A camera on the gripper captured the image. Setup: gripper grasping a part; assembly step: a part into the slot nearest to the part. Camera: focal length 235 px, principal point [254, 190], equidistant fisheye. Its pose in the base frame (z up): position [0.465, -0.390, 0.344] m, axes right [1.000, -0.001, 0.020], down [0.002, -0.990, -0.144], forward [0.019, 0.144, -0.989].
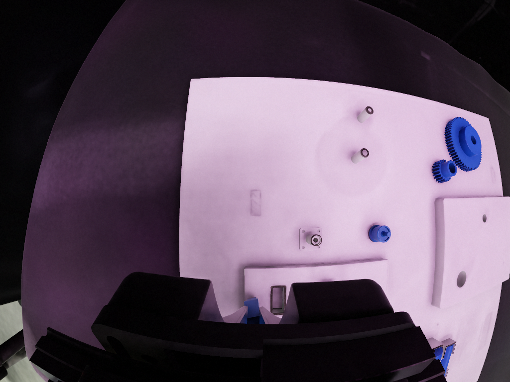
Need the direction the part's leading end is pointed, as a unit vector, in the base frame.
[0.02, 0.01, -1.00]
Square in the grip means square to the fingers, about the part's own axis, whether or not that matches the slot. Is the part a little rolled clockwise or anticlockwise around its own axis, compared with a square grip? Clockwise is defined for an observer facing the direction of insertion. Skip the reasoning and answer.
Anticlockwise
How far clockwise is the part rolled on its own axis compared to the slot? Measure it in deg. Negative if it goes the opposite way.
-14
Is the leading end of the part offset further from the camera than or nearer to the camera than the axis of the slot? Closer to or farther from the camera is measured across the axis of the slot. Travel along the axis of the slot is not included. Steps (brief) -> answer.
Leading end at [254, 309], slot at [278, 300]
Gap along the axis ≈ 3.8 mm
Pushed straight in, it lands at [254, 307]
Its miss has a component of 1.9 px further from the camera
Scale that way ≈ 1.23 px/mm
Offset = 1.9 / 1.23 = 1.5 mm
Answer: Further
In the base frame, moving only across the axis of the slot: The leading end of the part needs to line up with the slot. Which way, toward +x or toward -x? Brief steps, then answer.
Move to the right ≈ 18.0 mm, along [0.98, 0.19, 0.00]
Move further from the camera ≈ -1.6 mm, along [0.19, -0.98, 0.00]
x: 18.0 × 0.98 + -1.6 × 0.19 = 17.3 mm
Answer: +x
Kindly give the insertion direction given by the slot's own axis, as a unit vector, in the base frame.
[0.00, 0.00, -1.00]
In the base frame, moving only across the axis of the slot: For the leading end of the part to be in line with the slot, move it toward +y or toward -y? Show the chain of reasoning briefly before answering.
Move to the right ≈ 18.0 mm, along [0.98, 0.19, 0.00]
Move further from the camera ≈ -1.6 mm, along [0.19, -0.98, 0.00]
y: 18.0 × 0.19 + -1.6 × -0.98 = 5.0 mm
Answer: +y
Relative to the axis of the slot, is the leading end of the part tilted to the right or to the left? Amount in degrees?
Right, 1°
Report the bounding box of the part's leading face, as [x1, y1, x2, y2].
[247, 296, 262, 321]
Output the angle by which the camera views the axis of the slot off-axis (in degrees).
20°
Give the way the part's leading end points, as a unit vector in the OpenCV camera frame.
[0.00, 0.14, 0.99]
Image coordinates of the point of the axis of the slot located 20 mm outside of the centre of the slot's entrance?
[281, 309]
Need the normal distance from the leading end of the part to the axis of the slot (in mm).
18.0 mm
